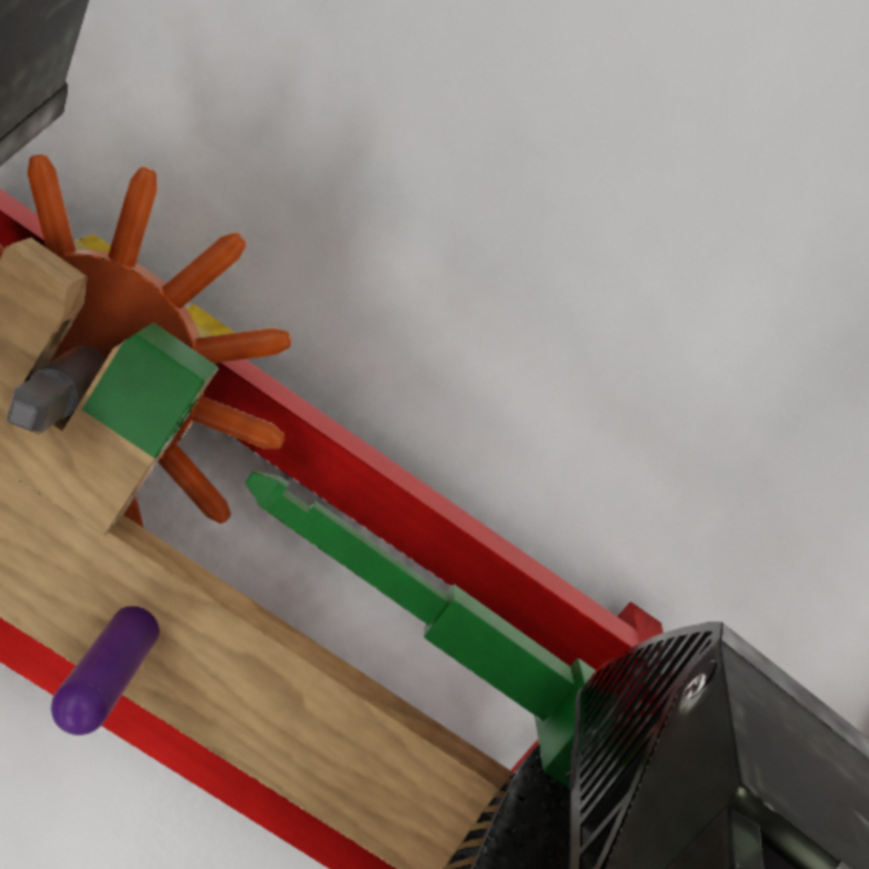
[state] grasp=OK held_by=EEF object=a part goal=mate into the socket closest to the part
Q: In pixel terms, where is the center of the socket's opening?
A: (183, 418)
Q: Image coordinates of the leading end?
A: (249, 476)
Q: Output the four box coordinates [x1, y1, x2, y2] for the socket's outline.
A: [168, 398, 197, 438]
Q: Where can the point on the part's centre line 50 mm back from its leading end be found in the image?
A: (507, 658)
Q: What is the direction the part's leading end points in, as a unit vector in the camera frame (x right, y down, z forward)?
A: [-0.80, -0.58, -0.15]
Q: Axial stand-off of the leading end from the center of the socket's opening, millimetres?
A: 13.2 mm
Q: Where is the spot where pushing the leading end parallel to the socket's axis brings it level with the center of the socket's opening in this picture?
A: (175, 427)
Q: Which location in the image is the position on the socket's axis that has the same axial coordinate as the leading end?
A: (255, 466)
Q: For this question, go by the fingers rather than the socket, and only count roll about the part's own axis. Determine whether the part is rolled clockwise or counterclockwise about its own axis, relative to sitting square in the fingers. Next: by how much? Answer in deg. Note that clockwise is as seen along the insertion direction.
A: Clockwise, 7°
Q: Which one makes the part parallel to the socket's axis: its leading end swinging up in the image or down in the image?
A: Down
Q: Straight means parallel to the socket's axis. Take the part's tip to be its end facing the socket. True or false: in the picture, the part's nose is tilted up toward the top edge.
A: True
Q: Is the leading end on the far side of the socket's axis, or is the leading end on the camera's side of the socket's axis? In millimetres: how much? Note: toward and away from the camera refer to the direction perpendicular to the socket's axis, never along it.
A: Can't tell exactly from this view: probably between 6.0 mm to the camera's side and 12.0 mm to the far side. I'd look again from closer, or from another side.
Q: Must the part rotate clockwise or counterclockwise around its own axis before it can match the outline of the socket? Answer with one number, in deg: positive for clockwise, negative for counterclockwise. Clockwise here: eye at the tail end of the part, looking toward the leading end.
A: -6
